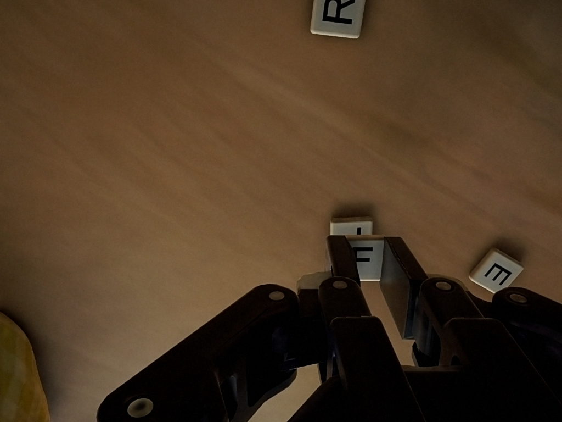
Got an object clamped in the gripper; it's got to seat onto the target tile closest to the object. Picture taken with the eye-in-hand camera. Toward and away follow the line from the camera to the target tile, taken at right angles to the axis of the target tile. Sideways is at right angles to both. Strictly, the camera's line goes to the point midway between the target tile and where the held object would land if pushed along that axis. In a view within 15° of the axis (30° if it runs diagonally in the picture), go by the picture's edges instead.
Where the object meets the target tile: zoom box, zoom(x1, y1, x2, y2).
zoom(310, 190, 430, 310)
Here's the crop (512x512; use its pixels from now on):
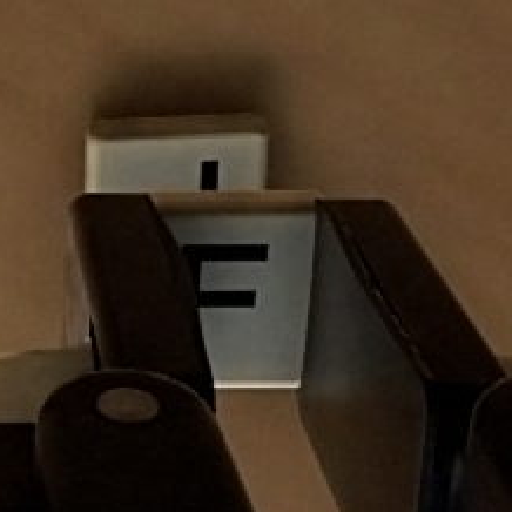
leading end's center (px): (215, 280)
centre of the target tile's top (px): (178, 211)
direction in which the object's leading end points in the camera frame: [0.00, -0.35, 0.94]
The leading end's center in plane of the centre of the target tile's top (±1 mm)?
no
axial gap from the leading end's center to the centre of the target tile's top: 23.4 mm
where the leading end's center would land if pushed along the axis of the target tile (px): (167, 175)
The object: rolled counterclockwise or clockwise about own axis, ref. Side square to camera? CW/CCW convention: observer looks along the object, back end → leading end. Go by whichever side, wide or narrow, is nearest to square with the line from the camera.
clockwise
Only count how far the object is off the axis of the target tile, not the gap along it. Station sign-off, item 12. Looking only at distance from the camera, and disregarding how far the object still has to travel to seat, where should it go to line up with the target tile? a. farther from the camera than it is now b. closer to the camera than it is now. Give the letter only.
a
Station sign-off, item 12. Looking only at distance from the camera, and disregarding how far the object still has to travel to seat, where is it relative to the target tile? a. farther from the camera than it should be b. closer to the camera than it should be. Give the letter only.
b
